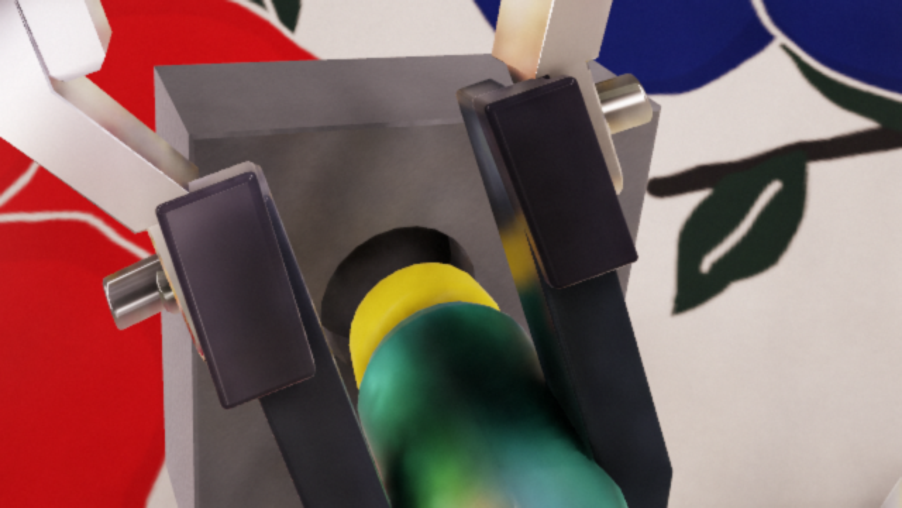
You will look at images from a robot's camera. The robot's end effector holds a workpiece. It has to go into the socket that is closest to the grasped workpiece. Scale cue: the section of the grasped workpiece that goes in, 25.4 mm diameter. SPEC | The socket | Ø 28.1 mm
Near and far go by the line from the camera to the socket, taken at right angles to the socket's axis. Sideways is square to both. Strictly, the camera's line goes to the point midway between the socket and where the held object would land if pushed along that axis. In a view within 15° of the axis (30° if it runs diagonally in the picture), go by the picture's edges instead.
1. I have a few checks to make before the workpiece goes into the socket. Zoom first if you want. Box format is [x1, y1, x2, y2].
[140, 48, 600, 508]
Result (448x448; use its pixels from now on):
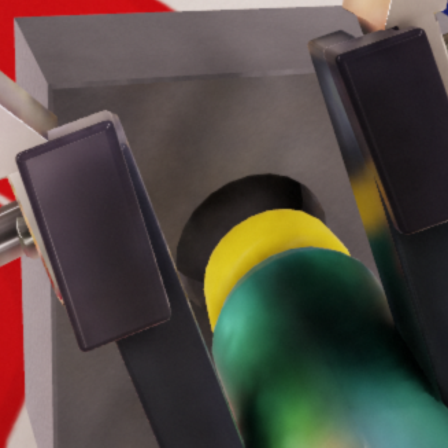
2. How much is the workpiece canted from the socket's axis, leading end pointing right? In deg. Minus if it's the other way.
+3
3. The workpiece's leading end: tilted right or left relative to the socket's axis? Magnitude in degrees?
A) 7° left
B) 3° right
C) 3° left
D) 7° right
B
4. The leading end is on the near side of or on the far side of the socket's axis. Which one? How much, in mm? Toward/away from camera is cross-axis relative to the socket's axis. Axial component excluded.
Near side, 2.0 mm
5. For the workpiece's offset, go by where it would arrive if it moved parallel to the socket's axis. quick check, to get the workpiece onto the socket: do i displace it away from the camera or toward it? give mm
away from the camera, 2.0 mm
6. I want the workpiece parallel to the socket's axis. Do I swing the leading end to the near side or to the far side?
Far side
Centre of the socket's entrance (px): (253,247)
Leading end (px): (266,263)
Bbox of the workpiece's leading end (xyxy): [202, 204, 329, 318]
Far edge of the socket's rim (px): (289,300)
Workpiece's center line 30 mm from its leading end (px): (336,383)
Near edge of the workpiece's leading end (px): (235,218)
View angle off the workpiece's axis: 42°
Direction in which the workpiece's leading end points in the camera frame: [-0.36, -0.53, 0.77]
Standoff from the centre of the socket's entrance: 8.3 mm
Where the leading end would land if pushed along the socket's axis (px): (250,238)
